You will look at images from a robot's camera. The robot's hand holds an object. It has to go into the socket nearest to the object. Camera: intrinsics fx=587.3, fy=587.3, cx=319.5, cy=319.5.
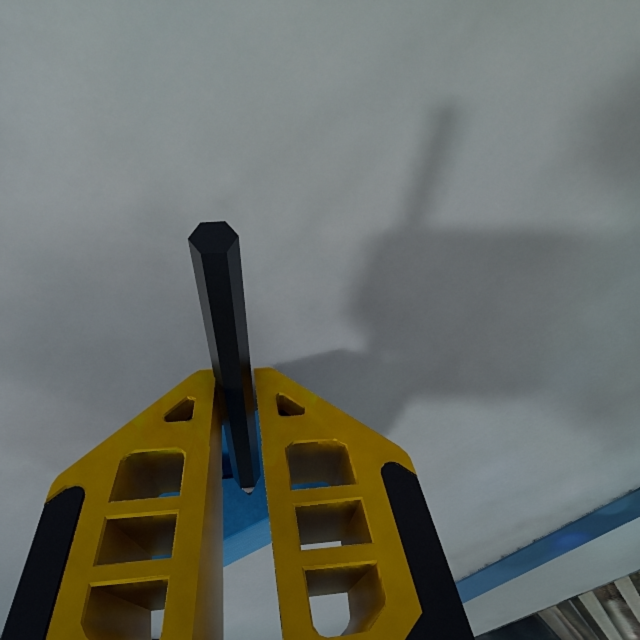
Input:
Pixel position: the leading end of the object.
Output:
(249, 493)

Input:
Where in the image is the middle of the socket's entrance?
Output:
(227, 464)

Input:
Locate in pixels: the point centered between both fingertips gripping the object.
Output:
(234, 377)

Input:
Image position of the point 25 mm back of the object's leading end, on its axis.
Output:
(244, 458)

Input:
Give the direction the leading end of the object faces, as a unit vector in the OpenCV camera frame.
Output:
[-0.05, 0.60, 0.80]

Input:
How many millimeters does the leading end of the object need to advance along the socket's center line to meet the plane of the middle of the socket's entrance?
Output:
5.4 mm

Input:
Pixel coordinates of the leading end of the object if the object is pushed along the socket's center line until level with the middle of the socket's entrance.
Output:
(249, 497)

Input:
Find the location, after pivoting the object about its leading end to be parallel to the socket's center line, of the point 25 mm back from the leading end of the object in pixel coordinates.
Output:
(247, 469)

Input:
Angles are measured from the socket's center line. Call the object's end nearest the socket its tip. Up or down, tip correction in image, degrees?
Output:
Up 7°

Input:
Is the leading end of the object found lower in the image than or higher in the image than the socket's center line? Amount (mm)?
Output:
10.0 mm lower

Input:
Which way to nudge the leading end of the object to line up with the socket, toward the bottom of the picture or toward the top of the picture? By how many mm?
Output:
10.0 mm up
